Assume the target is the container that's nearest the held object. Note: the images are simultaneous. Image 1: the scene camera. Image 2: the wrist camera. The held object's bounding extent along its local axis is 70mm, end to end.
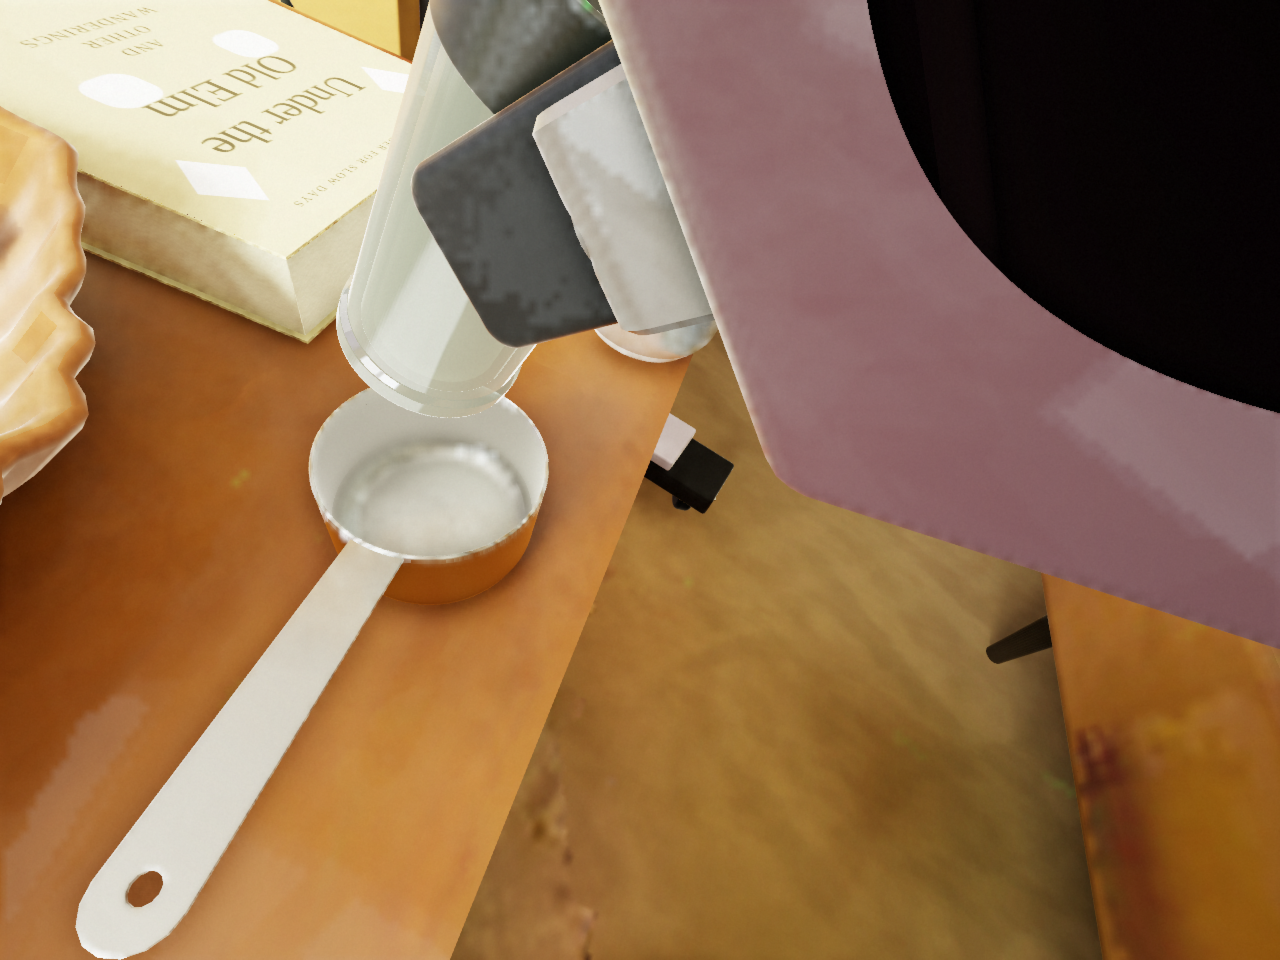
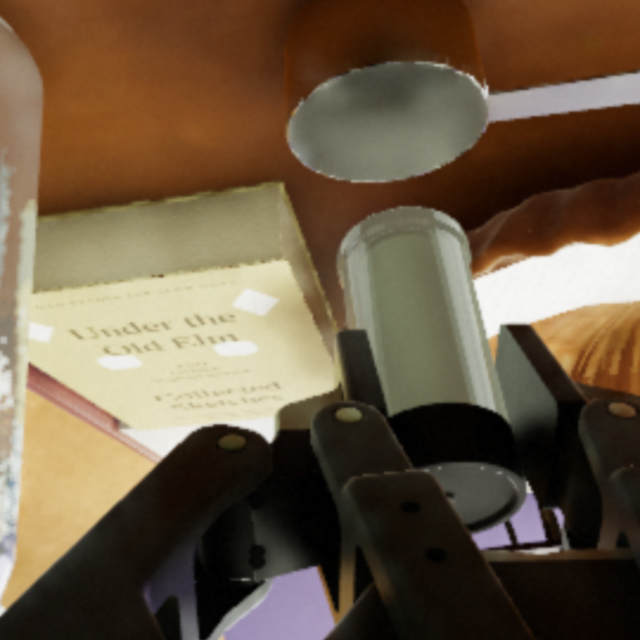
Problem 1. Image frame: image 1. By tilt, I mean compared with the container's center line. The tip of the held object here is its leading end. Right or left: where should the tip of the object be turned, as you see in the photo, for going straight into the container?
right

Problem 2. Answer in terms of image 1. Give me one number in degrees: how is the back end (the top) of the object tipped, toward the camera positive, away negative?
+12°

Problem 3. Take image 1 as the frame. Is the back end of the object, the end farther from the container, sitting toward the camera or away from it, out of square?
Toward the camera

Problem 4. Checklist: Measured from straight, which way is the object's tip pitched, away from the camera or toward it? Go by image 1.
The tip is pitched 12° away from the camera.
